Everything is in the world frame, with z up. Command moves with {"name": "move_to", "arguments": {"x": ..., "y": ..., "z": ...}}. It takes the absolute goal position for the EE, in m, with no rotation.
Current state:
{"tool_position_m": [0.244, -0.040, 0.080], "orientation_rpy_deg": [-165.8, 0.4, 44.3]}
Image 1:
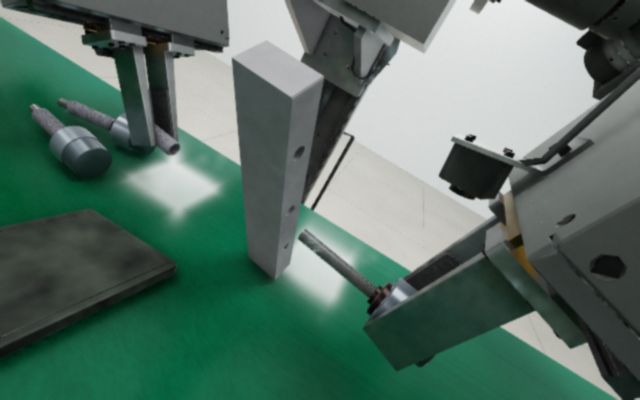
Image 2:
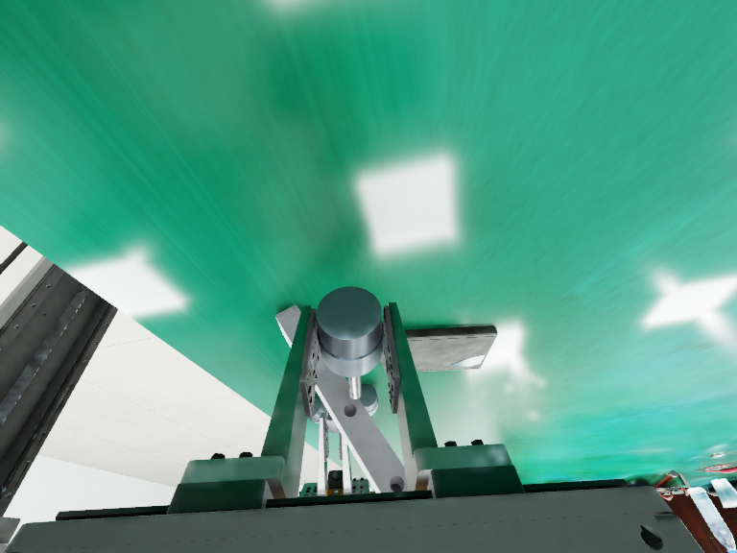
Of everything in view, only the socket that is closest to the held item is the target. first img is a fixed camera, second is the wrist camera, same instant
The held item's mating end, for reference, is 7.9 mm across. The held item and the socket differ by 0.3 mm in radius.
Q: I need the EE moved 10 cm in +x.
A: {"name": "move_to", "arguments": {"x": 0.344, "y": -0.040, "z": 0.080}}
